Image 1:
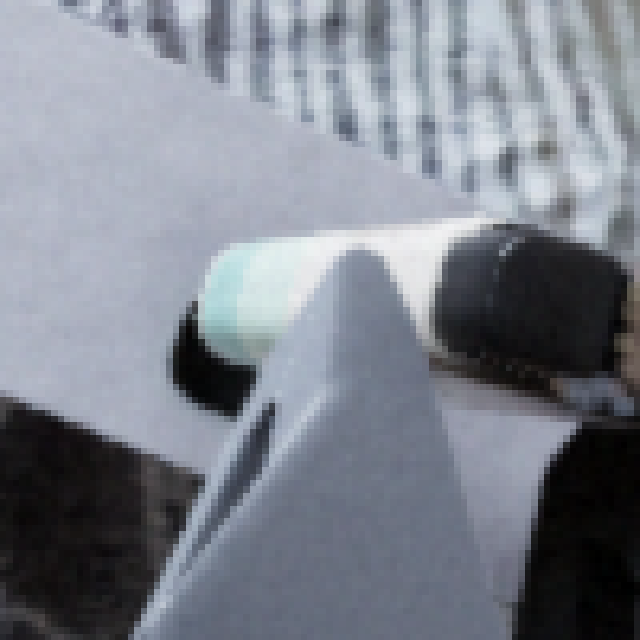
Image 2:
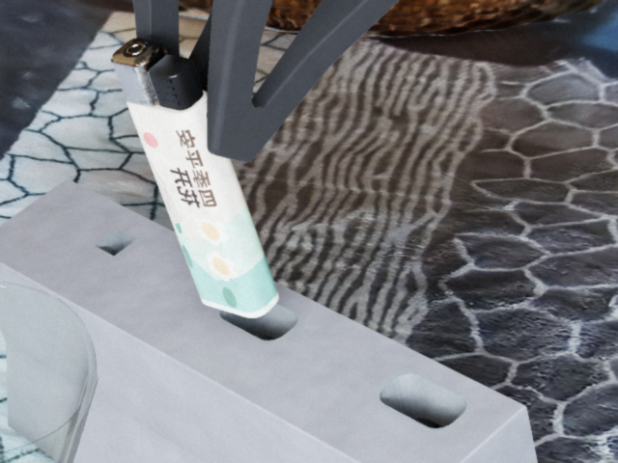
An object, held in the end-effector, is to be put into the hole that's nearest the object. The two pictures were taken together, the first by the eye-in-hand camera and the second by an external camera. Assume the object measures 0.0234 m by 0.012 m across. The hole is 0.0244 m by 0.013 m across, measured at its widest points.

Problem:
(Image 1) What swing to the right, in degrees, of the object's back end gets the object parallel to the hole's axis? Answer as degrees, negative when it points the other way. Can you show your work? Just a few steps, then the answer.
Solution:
Leading end at (308, 321)
50 mm back along its center line: (483, 323)
If it were straight, that would be at (446, 323)
The difference has a component of 37.8 px to the right
At about 11.83 px/mm, that's 37.8 / 11.83 = 3.2 mm
Its back end leans asin(3.2 / 50) = 4° that way, so its leading end points to the left
=> -4
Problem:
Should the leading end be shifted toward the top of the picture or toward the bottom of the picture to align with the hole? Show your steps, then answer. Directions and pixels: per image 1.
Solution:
Leading end at (308, 321), hole at (283, 374)
Gap along the axis ≈ 10.4 mm
Pushed straight in, it lands at (286, 321)
Its miss has a component of 52.8 px toward the top of the picture
Scale that way ≈ 9.43 px/mm
Offset = 52.8 / 9.43 = 5.6 mm
=> Down
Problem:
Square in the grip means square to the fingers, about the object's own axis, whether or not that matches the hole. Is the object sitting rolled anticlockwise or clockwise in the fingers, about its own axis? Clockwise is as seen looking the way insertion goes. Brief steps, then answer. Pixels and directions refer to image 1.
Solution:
Across its leading end, its midline runs from (292, 378) to (323, 264)
Square in the fingers, that would run from (286, 376) to (329, 267)
So it's rolled about 7° anticlockwise
=> Anticlockwise
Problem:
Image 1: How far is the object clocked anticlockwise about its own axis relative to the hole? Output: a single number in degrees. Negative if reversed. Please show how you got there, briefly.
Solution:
Across its leading end, its midline runs from (292, 378) to (323, 264)
Matched to the hole, that would run from (285, 376) to (330, 267)
So it's rolled about 7° anticlockwise
=> 7
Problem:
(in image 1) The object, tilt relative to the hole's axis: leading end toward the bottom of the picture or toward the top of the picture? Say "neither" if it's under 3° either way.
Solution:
neither
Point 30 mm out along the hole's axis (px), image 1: (350, 382)
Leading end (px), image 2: (240, 300)
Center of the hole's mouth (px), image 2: (258, 315)
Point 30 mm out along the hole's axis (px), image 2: (233, 231)
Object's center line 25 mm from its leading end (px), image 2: (214, 227)
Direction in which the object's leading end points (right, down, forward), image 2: [0.26, 0.78, 0.56]
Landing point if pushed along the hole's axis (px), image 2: (249, 329)
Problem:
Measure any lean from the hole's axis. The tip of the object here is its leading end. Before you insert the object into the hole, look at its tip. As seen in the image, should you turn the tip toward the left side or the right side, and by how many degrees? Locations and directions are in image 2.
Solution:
The left side, 3 degrees
